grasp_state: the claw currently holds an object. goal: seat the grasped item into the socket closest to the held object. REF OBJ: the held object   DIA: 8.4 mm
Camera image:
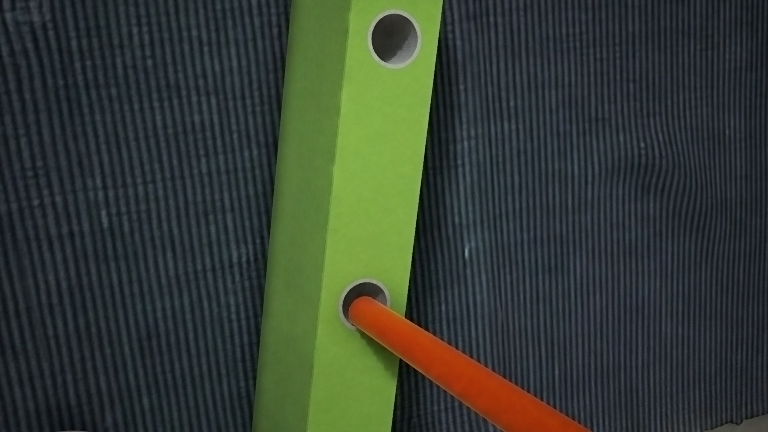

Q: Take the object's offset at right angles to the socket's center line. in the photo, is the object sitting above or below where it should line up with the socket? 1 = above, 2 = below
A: 2
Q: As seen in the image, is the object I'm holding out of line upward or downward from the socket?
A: downward
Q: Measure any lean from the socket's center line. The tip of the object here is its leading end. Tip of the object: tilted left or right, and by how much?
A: Left by 4.4°
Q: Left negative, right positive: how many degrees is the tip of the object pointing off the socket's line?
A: -4.4°
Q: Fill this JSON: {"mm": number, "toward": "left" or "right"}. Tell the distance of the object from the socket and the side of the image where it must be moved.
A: {"mm": 1, "toward": "right"}
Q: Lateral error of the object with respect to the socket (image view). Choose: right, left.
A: Left
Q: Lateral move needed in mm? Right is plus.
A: 1 mm
